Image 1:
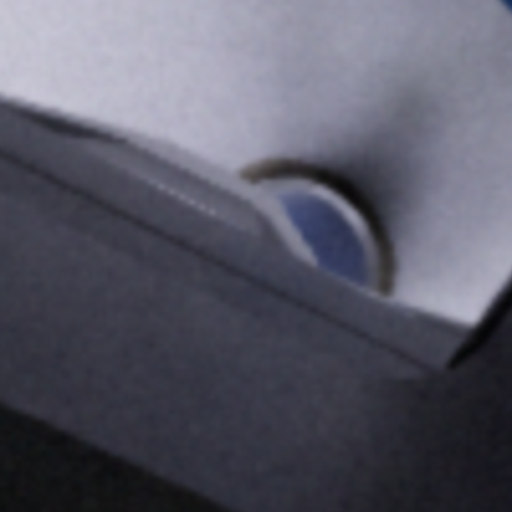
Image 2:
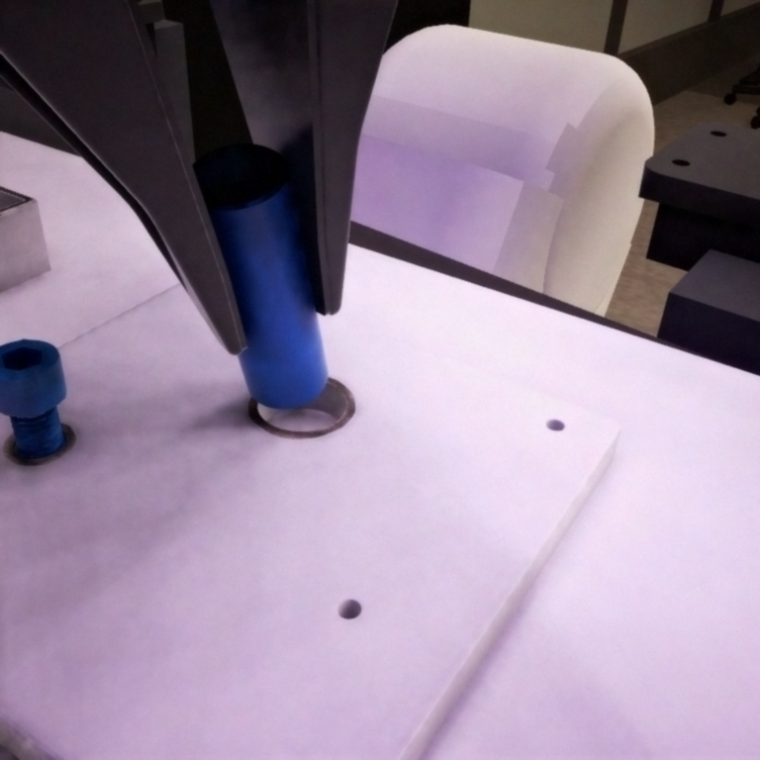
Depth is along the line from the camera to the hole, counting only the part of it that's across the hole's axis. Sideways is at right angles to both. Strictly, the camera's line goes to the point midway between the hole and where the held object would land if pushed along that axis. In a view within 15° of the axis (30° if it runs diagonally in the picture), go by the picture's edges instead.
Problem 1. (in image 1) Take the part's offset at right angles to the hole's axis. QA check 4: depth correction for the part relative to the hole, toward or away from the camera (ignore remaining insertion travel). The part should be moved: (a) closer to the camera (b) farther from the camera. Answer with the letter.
b
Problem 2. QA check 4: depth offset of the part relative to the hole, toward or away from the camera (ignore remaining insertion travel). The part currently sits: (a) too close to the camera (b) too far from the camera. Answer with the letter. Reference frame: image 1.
a
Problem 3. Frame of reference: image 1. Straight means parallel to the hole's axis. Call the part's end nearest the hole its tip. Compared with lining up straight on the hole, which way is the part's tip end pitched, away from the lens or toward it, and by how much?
Away from the lens, 11°
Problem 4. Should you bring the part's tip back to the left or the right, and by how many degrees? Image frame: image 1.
The left, 14°
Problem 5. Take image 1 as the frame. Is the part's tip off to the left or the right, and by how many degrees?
The right, 14°
